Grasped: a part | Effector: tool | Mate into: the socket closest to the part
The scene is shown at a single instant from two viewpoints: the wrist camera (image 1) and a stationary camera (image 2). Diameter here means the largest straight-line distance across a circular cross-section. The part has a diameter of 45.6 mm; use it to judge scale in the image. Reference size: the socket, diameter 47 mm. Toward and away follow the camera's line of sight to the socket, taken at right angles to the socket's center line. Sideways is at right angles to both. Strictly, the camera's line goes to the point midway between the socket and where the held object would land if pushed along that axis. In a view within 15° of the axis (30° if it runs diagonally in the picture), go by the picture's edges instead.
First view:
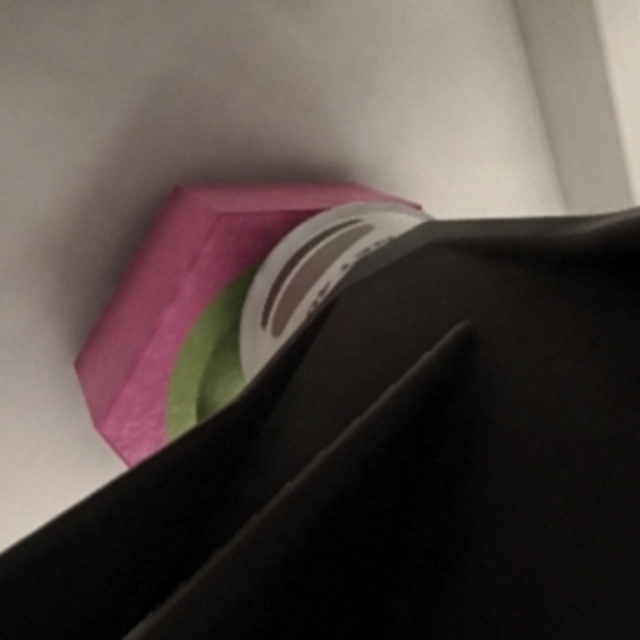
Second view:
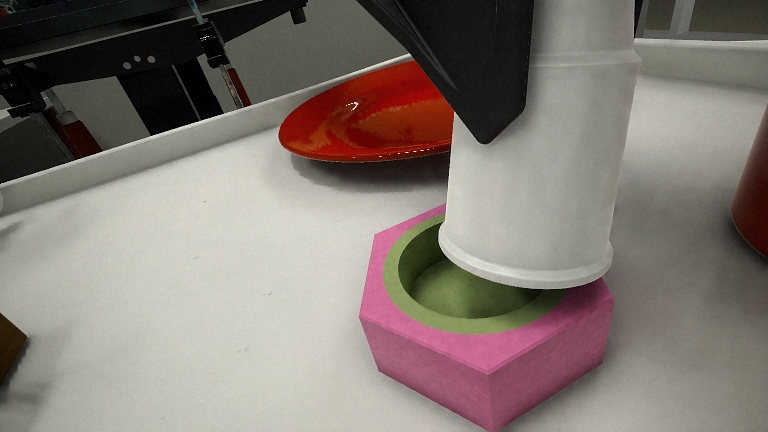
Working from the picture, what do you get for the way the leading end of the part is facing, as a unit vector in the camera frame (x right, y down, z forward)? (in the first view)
[-0.35, -0.12, 0.93]
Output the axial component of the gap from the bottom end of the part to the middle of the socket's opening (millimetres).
8.5 mm
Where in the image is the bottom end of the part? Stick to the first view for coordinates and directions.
[370, 331]
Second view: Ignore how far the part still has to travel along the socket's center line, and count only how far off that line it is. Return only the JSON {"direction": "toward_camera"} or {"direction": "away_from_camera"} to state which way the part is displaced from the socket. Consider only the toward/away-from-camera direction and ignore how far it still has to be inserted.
{"direction": "toward_camera"}
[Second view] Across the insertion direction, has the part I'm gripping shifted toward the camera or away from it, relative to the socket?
It has shifted toward the camera.
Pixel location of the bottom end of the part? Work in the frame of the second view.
[519, 243]
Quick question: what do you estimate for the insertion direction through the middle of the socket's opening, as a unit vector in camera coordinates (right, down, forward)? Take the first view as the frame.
[-0.52, -0.26, 0.82]
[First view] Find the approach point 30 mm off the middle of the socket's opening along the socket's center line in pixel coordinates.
[408, 469]
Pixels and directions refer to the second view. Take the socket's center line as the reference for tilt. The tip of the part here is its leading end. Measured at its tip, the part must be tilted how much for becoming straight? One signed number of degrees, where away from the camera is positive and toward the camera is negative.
+12°
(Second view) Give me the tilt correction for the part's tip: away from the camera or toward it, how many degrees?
Away from the camera, 12°
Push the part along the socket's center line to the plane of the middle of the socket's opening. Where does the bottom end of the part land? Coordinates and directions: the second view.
[519, 265]
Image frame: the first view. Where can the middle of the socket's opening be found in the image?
[321, 387]
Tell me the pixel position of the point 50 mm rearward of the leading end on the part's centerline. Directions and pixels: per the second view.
[543, 51]
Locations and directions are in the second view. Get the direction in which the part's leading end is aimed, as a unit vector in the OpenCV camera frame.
[0.04, 0.91, 0.40]
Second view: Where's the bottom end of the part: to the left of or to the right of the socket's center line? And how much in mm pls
right, 14.1 mm
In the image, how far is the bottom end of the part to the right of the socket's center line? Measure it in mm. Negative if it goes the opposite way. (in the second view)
+14.1
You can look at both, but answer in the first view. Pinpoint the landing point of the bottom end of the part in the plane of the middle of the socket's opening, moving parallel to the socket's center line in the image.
[347, 315]
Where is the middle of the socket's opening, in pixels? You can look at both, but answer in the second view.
[470, 259]
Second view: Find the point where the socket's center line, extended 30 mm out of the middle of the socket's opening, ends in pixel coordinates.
[462, 176]
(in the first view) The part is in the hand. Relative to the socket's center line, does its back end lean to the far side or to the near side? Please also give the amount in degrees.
near side, 14°
